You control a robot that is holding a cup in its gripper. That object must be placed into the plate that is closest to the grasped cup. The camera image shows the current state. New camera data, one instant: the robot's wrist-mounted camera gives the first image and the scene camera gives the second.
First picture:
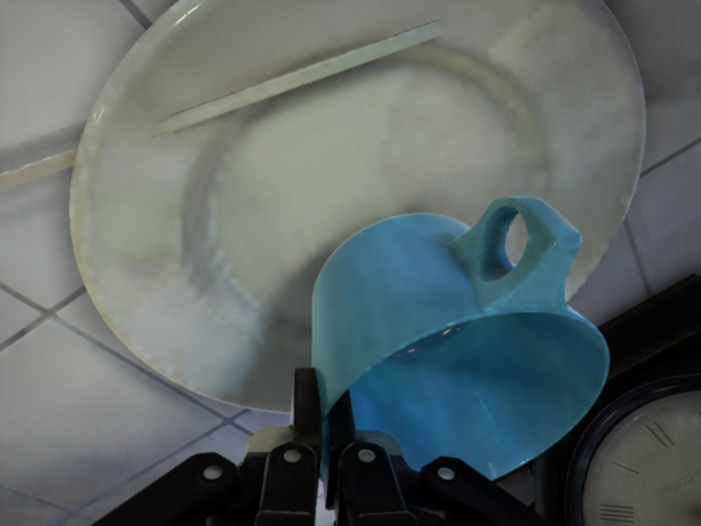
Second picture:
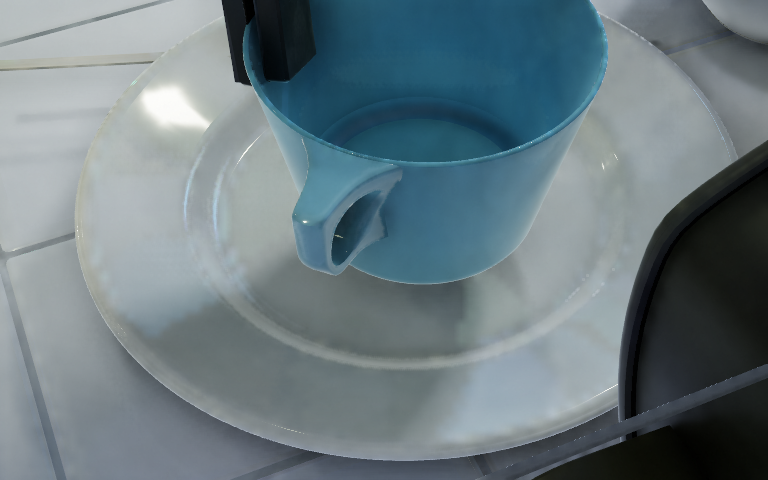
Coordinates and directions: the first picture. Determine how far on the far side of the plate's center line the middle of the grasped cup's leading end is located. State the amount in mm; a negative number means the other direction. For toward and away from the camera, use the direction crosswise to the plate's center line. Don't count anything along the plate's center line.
+18.6

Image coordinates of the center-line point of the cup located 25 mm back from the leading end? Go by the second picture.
[422, 141]

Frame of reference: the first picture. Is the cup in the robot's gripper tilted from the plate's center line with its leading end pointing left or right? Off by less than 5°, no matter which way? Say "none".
none

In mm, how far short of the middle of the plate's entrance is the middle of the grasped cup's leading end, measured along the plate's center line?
4.5 mm

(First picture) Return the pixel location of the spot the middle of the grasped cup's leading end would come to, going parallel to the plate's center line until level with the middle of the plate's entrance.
[396, 275]

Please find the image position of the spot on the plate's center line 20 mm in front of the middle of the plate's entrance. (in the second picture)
[406, 122]

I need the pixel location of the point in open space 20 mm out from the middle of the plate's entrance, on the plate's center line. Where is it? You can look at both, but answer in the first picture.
[395, 279]

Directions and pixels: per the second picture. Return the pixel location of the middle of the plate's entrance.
[407, 168]

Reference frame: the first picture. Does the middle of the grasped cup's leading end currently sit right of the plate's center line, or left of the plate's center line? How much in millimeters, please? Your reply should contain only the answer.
0.6 mm right

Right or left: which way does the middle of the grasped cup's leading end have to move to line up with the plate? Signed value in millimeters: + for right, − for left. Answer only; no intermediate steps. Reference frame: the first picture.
-0.6

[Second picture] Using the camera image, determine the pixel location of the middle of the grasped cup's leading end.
[420, 200]

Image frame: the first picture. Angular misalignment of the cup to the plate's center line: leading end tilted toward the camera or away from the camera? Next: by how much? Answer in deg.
0.9° toward

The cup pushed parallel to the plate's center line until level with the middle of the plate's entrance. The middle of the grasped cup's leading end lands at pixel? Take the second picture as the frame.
[420, 210]

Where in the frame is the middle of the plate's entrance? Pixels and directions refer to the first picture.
[380, 244]

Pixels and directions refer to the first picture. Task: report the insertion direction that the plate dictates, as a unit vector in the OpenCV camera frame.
[-0.23, -0.64, 0.74]

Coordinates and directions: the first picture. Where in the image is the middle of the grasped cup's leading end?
[399, 283]

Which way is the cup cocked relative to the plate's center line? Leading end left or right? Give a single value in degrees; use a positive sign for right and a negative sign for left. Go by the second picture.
-1.4

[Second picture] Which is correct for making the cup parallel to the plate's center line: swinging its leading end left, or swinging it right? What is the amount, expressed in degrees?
1.4° right

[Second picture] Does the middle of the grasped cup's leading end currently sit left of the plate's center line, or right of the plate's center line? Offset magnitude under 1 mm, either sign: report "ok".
Right

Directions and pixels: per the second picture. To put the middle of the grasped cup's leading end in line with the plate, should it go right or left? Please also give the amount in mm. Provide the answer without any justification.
4.1 mm left

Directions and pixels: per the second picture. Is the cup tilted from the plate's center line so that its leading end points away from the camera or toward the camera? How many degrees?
0.6° away
